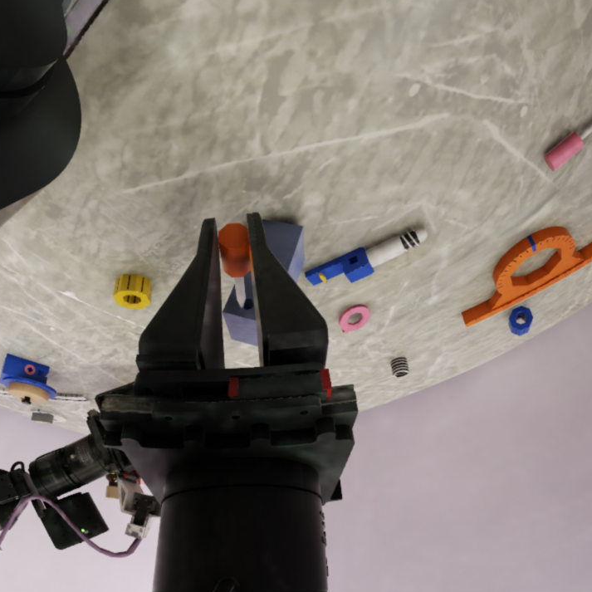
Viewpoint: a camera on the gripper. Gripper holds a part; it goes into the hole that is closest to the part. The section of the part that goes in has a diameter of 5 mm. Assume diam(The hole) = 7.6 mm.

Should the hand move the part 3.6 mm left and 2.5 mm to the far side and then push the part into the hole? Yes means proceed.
No. That move goes the wrong way. Swing the part's back end 4 degrees left and 5 degrees to the far side, pivoting on its leading end. Shift the part 3.6 mm right and 2.5 mm to the far side. Then guide it straight in.
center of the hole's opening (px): (247, 304)
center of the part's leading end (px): (242, 306)
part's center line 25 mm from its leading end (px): (239, 286)
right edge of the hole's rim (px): (253, 302)
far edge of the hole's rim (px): (246, 298)
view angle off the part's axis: 25 degrees
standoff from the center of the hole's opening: 3.4 mm
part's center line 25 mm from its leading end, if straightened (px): (236, 284)
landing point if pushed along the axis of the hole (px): (242, 309)
